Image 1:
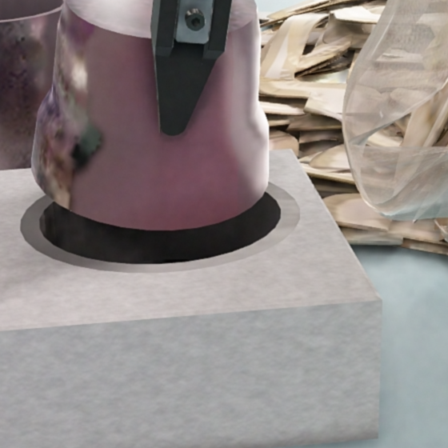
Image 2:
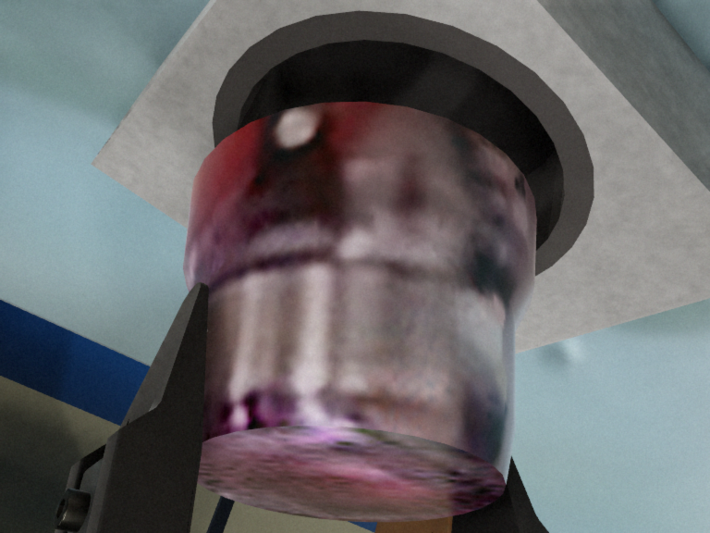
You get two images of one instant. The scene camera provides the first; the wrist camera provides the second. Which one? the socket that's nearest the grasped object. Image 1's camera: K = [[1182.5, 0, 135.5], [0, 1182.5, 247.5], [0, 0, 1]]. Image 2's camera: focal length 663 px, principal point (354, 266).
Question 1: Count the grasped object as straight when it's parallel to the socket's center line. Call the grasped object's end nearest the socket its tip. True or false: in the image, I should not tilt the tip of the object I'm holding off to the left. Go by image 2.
True
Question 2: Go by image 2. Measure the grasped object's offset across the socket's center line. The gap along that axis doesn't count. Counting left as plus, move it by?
-4 mm
